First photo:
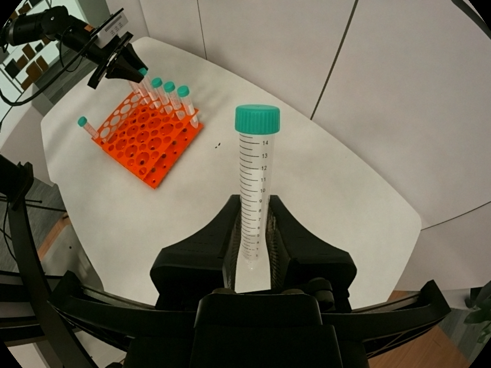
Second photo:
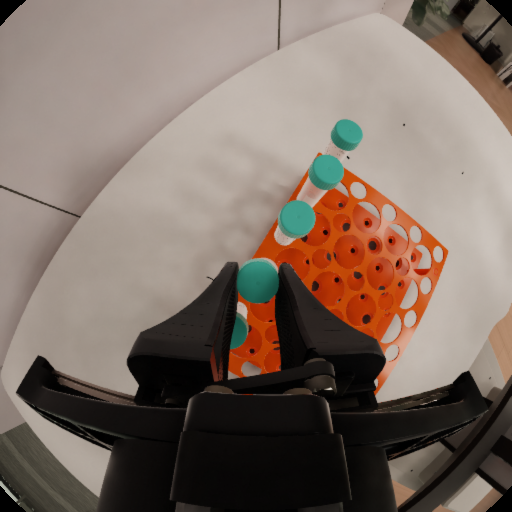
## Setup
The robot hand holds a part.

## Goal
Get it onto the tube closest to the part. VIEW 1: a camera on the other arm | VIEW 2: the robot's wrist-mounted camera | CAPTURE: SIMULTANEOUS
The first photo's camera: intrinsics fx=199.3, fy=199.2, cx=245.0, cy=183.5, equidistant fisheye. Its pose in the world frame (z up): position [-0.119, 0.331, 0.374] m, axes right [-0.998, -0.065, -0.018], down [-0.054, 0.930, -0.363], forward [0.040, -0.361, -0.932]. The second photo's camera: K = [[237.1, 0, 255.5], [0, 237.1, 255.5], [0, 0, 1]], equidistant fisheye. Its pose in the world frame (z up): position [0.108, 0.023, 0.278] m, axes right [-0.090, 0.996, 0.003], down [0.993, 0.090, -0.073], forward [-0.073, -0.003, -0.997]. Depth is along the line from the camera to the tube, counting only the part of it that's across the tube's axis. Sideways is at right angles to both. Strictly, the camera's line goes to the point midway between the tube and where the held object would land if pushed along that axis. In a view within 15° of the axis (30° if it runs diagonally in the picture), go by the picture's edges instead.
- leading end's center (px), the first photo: [142, 74]
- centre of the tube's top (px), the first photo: [145, 77]
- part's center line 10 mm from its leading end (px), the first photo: [140, 71]
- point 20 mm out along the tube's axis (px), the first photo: [141, 70]
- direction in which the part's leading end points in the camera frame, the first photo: [0.17, 0.35, 0.92]
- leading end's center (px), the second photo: [257, 279]
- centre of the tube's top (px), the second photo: [263, 273]
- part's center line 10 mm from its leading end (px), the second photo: [257, 283]
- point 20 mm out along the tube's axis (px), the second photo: [264, 273]
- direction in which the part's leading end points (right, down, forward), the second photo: [0.00, -0.08, 1.00]
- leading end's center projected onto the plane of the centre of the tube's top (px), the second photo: [257, 278]
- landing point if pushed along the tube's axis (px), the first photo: [144, 77]
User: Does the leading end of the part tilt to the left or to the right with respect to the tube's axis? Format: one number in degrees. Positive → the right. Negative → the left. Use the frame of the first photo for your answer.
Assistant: 7.7
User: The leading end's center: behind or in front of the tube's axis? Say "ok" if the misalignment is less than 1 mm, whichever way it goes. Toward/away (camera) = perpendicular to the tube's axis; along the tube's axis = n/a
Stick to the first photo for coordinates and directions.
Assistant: behind
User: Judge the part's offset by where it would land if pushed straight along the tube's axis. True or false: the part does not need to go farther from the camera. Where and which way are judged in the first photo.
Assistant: True
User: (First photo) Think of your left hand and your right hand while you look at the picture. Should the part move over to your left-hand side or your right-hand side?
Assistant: It should move over to the right-hand side.
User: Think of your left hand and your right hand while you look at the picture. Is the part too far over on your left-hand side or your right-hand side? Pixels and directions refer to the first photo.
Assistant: It's too far over on the left-hand side.
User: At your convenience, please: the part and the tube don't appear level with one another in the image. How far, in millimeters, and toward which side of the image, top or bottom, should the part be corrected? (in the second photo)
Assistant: Toward the top, 3 mm
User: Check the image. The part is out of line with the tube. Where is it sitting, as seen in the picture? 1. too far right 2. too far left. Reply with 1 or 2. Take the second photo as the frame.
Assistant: 2
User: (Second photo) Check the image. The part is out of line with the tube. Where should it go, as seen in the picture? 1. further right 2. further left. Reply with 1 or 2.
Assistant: 1
